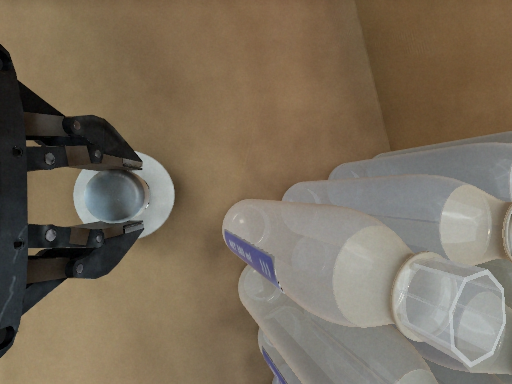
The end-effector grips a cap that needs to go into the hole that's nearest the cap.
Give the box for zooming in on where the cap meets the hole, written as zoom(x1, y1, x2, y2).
zoom(50, 130, 160, 240)
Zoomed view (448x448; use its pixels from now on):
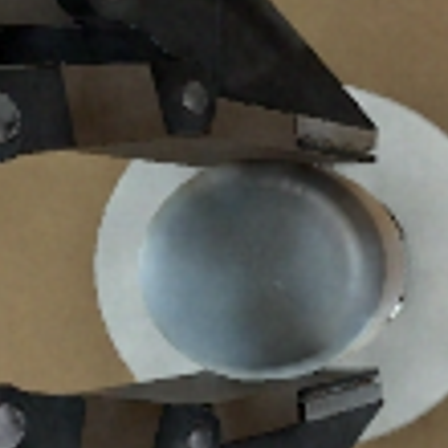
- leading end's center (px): [294, 267]
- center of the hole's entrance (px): [314, 266]
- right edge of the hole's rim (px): [411, 265]
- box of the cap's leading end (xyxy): [178, 164, 405, 370]
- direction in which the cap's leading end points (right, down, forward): [-0.25, 0.00, 0.97]
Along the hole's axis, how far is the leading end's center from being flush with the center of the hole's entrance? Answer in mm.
Hard to tell when looking along the axis: about 20 to 42 mm. A side view would help.
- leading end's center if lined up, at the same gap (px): [288, 269]
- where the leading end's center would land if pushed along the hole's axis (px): [319, 264]
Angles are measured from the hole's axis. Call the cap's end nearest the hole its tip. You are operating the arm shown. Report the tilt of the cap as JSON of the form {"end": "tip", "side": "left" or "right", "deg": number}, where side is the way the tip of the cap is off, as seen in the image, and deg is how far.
{"end": "tip", "side": "right", "deg": 7}
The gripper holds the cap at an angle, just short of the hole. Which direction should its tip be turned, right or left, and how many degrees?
Left, 7 degrees
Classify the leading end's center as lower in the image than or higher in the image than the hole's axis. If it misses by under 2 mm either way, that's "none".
none
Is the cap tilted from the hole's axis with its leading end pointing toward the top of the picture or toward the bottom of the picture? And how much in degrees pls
0 degrees
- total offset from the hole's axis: 0.8 mm
